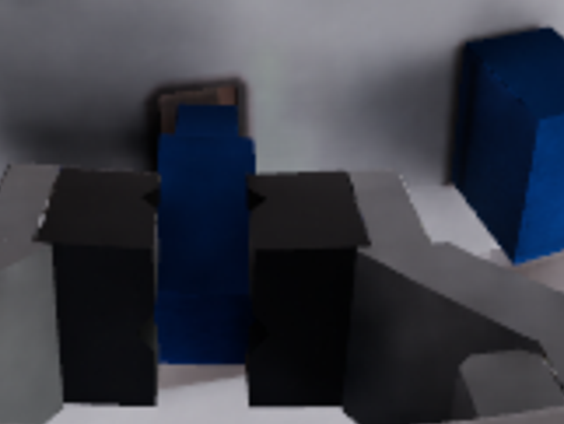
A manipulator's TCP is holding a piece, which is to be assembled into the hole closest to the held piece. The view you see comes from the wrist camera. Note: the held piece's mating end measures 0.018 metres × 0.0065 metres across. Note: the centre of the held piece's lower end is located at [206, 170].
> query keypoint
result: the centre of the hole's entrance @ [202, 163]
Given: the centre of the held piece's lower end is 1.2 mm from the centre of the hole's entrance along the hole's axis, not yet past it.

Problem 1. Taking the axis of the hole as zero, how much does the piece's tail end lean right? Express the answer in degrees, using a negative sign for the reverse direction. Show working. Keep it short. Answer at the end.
Leading end at [206, 170]
20 mm back along its center line: [206, 287]
If it were straight, that would be at [247, 292]
The difference has a component of 37.1 px left
At about 10.73 px/mm, that's 37.1 / 10.73 = 3.5 mm
Its tail end leans asin(3.5 / 20) = 10° that way, so its leading end points right
Final answer: -10
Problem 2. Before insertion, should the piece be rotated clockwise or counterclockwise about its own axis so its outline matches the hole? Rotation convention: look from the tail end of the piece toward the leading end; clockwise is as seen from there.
counterclockwise
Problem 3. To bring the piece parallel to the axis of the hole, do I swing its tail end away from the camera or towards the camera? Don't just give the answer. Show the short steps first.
Leading end at [206, 170]
20 mm back along its center line: [206, 287]
If it were straight, that would be at [247, 292]
The difference has a component of 13.4 px towards the camera
At about 7.01 px/mm, that's 13.4 / 7.01 = 1.9 mm
Its tail end leans asin(1.9 / 20) = 5° that way, so its leading end points away from the camera
Final answer: away
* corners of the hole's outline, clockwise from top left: [158, 95], [237, 85], [241, 223], [170, 233]
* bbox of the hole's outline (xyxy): [158, 85, 241, 233]
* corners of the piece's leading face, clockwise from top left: [177, 103], [236, 103], [234, 230], [179, 230]
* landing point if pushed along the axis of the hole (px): [204, 164]
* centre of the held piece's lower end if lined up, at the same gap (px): [204, 170]
